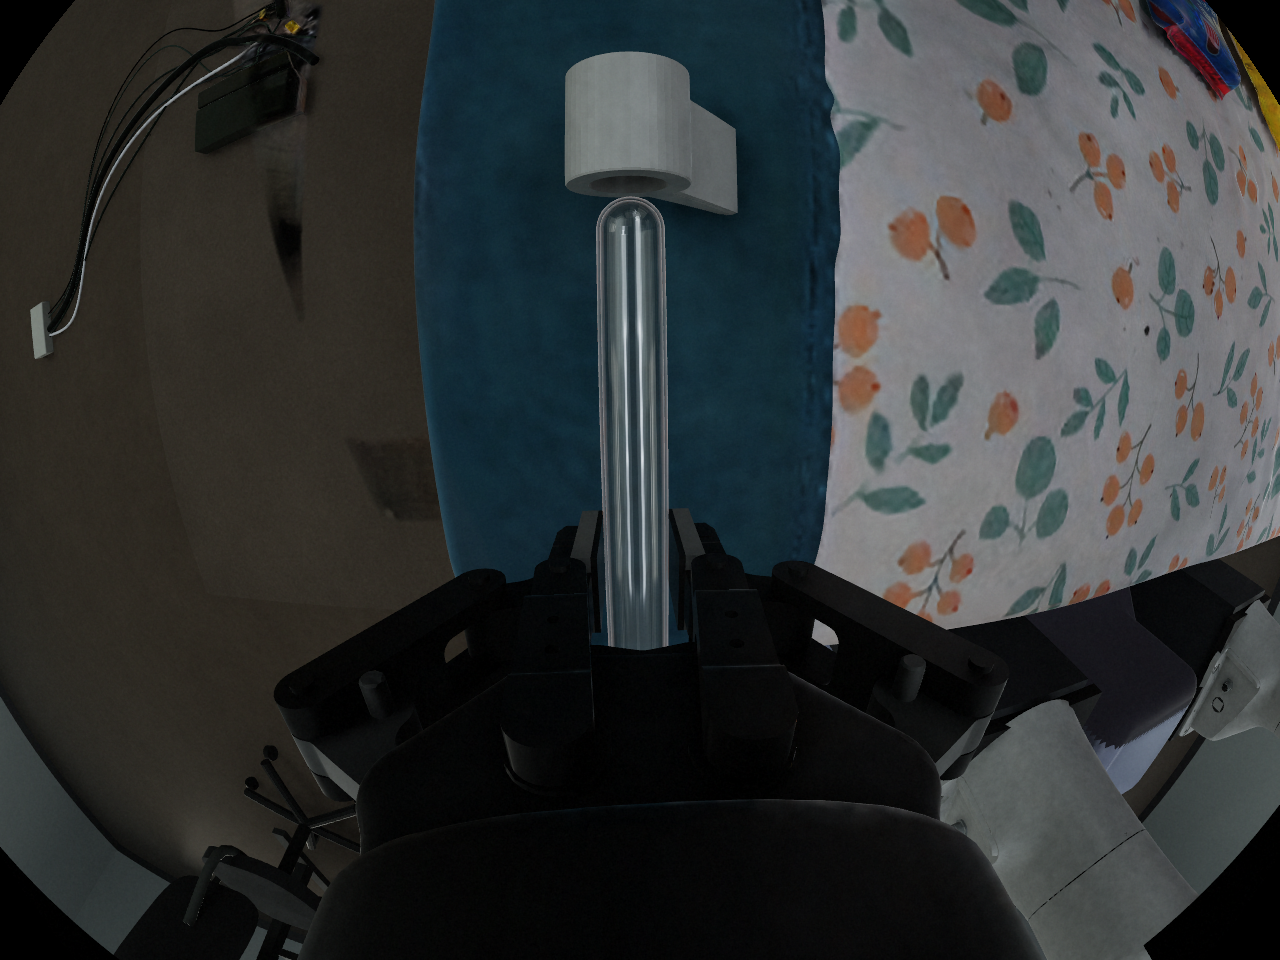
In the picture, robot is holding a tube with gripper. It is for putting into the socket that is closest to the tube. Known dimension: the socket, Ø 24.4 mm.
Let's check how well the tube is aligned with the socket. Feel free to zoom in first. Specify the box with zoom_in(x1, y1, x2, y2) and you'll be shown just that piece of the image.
zoom_in(410, 140, 740, 470)
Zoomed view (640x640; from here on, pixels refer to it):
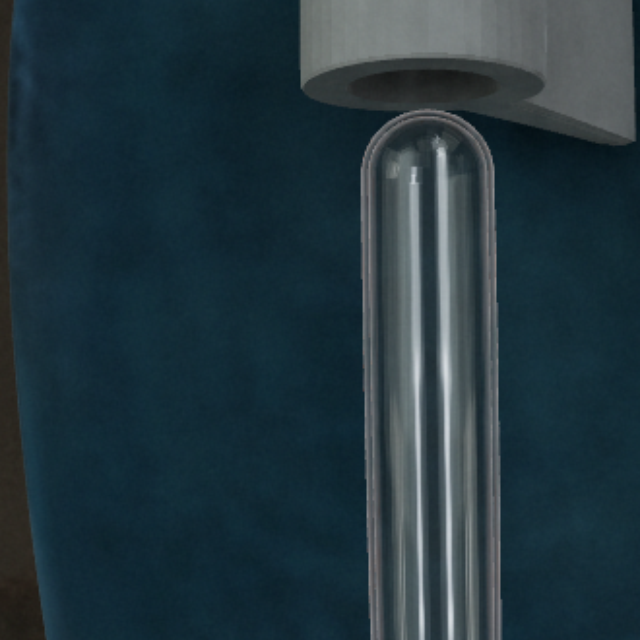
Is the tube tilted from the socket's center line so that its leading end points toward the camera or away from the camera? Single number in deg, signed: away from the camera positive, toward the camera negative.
+7
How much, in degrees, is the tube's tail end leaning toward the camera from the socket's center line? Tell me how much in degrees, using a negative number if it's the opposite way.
+7
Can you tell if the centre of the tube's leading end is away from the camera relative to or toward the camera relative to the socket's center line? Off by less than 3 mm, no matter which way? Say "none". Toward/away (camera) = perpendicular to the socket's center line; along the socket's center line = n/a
Toward
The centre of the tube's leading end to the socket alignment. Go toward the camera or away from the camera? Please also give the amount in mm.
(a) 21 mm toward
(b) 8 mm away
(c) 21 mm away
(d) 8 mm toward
b
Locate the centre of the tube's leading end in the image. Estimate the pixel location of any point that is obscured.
(426,113)
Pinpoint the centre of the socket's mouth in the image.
(423,87)
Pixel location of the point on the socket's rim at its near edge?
(423,69)
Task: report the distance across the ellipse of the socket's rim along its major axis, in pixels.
155 px
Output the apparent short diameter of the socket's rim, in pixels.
34 px
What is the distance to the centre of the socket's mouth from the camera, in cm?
16.5 cm
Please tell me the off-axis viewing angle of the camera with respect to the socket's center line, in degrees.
77 deg
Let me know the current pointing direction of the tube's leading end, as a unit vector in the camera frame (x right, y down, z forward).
[-0.02, -0.98, -0.21]
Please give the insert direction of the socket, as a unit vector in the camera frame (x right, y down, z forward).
[-0.01, -0.94, -0.34]
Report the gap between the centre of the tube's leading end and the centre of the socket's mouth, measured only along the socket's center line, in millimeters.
6 mm
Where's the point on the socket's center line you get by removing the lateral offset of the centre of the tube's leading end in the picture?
(424,123)
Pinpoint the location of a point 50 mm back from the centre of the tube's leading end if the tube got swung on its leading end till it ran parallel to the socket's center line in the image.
(430,435)
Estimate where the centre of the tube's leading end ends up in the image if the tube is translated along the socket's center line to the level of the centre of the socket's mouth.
(426,75)
